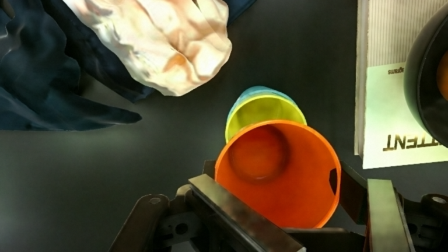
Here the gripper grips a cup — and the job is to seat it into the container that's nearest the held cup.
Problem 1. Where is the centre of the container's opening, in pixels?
(266, 135)

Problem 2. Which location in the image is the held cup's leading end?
(258, 152)

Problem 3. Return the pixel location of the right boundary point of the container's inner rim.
(305, 126)

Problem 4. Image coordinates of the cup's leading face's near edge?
(251, 126)

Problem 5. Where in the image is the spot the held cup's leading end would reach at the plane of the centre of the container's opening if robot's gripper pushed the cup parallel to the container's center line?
(257, 148)

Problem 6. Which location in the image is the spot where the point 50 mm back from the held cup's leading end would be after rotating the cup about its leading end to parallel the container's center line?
(263, 181)

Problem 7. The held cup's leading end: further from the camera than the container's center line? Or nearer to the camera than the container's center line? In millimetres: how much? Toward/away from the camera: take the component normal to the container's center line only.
Further, 11.1 mm

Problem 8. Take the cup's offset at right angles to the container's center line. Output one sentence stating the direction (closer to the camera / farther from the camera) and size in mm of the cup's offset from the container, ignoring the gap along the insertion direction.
The cup is 11.1 mm farther from the camera.

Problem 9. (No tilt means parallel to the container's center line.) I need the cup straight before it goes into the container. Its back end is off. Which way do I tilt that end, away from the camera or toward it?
Away from the camera.

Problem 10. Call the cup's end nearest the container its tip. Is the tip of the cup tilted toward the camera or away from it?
away

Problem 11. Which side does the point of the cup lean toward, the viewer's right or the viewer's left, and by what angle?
The viewer's left, 6°
